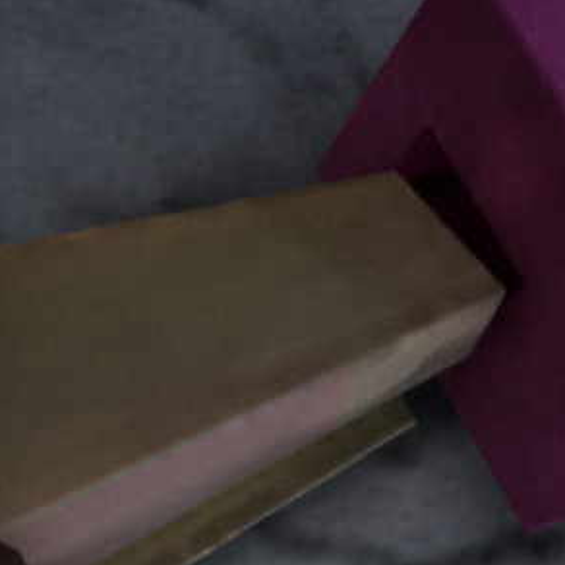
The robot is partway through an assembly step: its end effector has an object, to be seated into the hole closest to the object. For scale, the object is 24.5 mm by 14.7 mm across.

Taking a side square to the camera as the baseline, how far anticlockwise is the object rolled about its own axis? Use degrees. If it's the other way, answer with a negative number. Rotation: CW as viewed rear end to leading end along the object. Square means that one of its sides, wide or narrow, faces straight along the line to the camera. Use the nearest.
+31
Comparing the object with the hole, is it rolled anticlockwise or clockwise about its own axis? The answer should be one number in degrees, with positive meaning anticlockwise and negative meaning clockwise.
+16
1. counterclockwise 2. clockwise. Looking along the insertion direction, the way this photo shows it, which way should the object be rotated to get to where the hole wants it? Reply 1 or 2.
2
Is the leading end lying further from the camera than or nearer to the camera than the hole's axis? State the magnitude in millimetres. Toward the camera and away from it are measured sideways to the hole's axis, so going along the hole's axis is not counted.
Further, 1.5 mm
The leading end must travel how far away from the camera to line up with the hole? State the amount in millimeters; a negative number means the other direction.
-1.5
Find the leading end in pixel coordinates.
[433, 263]
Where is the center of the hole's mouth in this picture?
[447, 232]
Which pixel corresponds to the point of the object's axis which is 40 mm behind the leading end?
[79, 392]
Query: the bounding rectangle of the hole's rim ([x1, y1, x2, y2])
[378, 122, 526, 334]
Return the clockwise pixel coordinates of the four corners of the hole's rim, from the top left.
[428, 122], [526, 285], [464, 334], [378, 186]
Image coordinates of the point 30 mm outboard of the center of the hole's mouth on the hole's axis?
[223, 300]
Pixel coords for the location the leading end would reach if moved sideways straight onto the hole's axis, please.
[431, 237]
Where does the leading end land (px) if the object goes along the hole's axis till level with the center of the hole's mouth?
[448, 258]
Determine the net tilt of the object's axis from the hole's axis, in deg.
1°
